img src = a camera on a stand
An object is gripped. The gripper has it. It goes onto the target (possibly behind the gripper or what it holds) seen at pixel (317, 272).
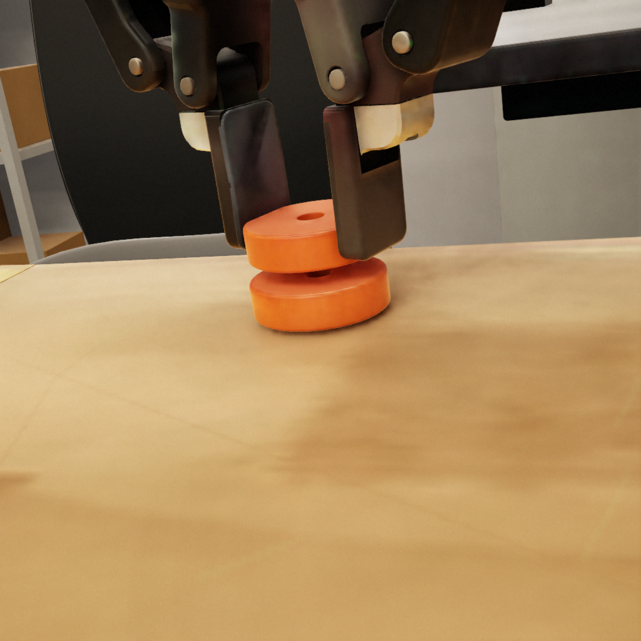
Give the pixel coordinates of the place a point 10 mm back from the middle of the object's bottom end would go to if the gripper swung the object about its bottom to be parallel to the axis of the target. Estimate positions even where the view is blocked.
x=311, y=216
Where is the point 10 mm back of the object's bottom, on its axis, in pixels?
x=311, y=216
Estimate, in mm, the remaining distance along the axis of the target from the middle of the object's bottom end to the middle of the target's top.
4 mm
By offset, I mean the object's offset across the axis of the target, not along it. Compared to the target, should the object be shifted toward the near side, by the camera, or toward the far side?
Toward the near side, 4 mm.
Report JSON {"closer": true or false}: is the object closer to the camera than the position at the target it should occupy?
{"closer": false}
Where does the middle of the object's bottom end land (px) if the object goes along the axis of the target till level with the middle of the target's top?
x=318, y=268
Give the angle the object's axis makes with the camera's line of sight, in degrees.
74
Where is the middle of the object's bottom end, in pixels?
x=316, y=252
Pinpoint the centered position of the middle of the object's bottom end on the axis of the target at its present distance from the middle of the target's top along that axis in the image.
x=315, y=257
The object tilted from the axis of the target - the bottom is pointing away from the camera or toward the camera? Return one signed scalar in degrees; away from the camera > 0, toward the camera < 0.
1
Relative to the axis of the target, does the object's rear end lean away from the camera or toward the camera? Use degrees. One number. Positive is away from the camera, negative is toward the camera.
-1
